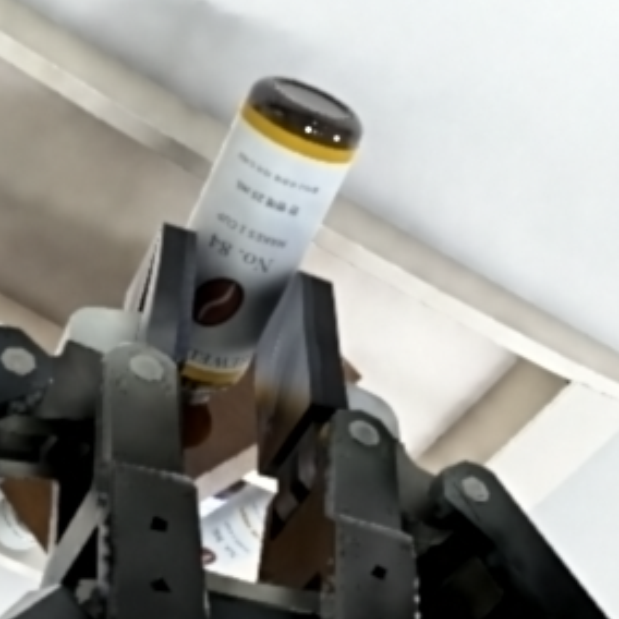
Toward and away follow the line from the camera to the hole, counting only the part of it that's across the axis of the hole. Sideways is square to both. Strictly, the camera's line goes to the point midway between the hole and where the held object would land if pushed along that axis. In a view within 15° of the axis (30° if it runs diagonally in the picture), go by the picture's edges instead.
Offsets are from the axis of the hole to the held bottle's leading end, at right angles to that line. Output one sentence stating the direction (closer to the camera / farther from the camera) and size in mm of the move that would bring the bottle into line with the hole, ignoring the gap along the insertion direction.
Move it 2.1 mm farther from the camera.
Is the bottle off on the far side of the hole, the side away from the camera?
No
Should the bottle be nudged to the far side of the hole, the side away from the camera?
Yes
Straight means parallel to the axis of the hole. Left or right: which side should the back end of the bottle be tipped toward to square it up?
Right
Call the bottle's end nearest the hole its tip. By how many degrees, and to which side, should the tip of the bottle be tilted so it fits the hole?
14° to the left
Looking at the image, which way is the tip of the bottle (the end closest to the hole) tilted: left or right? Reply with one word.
right
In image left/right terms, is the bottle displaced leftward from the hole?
Yes
